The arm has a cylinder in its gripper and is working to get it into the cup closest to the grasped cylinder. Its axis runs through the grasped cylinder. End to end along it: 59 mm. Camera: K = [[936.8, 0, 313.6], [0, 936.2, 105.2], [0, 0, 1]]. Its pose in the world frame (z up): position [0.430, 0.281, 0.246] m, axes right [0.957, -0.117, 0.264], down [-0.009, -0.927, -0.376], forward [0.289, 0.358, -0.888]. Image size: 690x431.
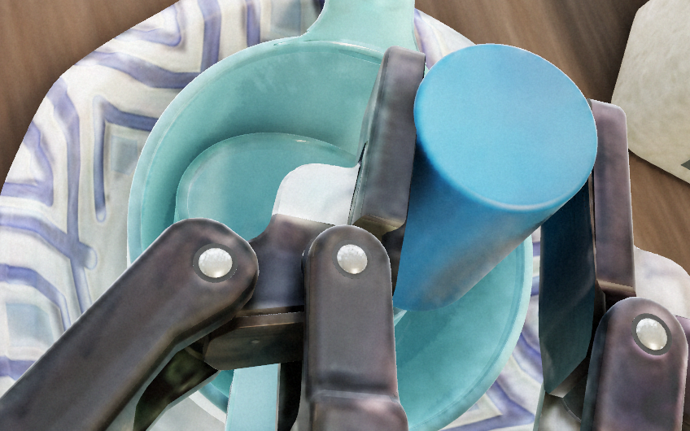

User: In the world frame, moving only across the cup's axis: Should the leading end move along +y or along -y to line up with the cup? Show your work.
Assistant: Move right ≈ -14.7 mm, along [0.99, -0.12, 0.00]
Move down in the image ≈ -3.3 mm, along [-0.12, -0.99, 0.00]
y: -14.7 × -0.12 + -3.3 × -0.99 = 5.0 mm
Answer: +y
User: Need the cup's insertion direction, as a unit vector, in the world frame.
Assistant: [0.00, 0.00, -1.00]
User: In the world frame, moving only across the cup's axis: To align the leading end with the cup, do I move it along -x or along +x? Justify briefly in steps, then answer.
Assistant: Move right ≈ -14.7 mm, along [0.99, -0.12, 0.00]
Move down in the image ≈ -3.3 mm, along [-0.12, -0.99, 0.00]
x: -14.7 × 0.99 + -3.3 × -0.12 = -14.2 mm
Answer: -x
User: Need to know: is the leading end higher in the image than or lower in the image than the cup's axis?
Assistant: Lower
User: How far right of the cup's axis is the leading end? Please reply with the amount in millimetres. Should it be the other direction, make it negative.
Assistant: 14.7
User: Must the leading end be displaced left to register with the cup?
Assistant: Yes
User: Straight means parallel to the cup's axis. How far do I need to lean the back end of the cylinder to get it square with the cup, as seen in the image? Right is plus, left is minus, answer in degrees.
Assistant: 5°
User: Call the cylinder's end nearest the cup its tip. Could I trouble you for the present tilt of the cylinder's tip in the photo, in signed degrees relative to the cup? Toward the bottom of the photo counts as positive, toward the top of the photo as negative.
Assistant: +5°
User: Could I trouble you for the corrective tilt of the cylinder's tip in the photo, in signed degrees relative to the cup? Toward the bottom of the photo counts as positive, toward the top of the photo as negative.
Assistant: -5°
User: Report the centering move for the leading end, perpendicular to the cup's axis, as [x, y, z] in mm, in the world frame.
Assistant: [-14.2, 5.1, 0.0]
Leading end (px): (412, 243)
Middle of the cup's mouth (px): (343, 226)
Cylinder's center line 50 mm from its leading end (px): (491, 145)
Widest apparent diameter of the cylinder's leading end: 144 px
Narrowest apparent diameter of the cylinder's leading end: 128 px
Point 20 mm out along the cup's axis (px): (373, 199)
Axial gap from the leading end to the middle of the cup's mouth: 2.3 mm
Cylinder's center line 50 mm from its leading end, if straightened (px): (519, 169)
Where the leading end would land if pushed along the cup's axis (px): (408, 245)
